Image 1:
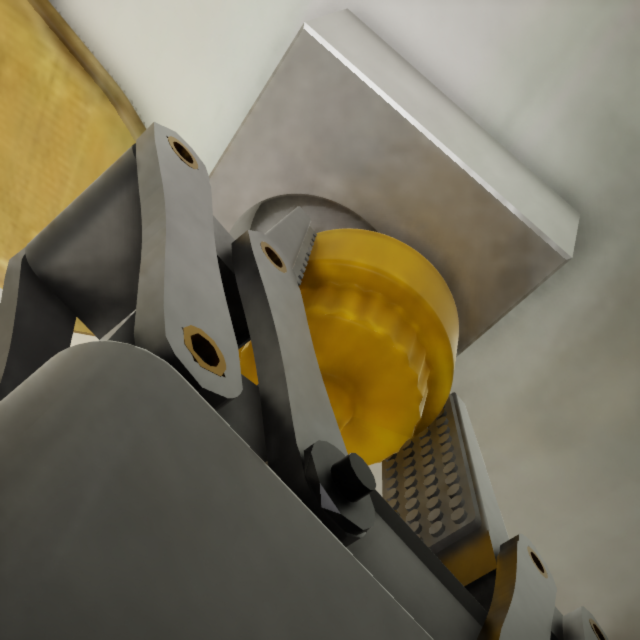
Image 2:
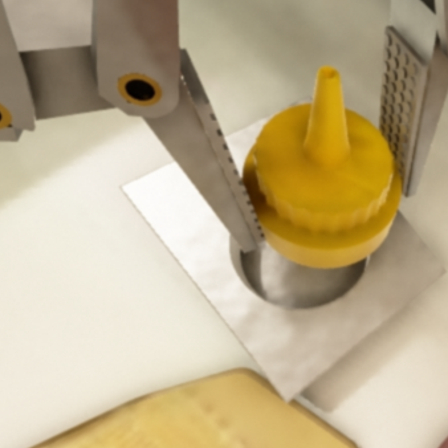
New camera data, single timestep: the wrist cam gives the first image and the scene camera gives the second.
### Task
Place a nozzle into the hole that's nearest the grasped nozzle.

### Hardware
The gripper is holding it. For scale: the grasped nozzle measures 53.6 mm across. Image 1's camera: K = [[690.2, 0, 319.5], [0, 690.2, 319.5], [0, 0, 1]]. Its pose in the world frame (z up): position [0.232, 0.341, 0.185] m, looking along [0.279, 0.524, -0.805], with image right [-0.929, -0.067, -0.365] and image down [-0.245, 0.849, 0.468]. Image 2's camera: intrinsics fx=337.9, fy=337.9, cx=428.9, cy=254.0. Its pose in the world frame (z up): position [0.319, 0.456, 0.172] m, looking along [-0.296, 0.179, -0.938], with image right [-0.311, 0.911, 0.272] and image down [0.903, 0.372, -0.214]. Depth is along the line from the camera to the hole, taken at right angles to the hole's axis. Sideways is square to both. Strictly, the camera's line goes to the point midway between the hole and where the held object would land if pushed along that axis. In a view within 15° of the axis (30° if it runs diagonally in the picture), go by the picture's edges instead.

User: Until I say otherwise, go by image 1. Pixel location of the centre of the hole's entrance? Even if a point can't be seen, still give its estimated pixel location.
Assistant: (309, 289)
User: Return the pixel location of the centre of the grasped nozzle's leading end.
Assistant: (355, 323)
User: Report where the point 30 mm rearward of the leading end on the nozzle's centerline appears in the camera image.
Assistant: (330, 386)
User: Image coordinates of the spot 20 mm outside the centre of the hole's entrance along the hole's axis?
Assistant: (279, 323)
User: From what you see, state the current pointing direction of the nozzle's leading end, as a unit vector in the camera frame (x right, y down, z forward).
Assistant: [0.23, -0.47, 0.85]
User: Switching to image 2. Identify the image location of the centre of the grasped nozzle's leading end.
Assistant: (326, 205)
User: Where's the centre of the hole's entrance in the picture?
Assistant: (304, 241)
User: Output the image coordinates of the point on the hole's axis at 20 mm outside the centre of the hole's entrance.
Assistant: (299, 227)
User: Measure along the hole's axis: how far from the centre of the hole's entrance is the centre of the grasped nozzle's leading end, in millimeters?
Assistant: 6.4 mm
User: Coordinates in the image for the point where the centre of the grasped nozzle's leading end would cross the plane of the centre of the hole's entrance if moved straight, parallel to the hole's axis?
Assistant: (326, 211)
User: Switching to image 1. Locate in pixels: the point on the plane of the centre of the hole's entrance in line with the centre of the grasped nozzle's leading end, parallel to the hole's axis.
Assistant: (362, 312)
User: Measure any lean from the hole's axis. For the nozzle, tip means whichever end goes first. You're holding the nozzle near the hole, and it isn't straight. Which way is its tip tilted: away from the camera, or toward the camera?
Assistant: away
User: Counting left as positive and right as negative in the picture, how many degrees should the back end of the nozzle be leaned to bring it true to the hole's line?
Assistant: 6.2°
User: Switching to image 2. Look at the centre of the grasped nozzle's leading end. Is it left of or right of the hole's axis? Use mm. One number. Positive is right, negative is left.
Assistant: 10.6
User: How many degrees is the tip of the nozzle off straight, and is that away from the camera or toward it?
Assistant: 7.9°, toward the camera
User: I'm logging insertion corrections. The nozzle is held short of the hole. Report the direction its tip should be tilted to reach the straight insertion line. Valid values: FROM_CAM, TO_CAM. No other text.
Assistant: FROM_CAM
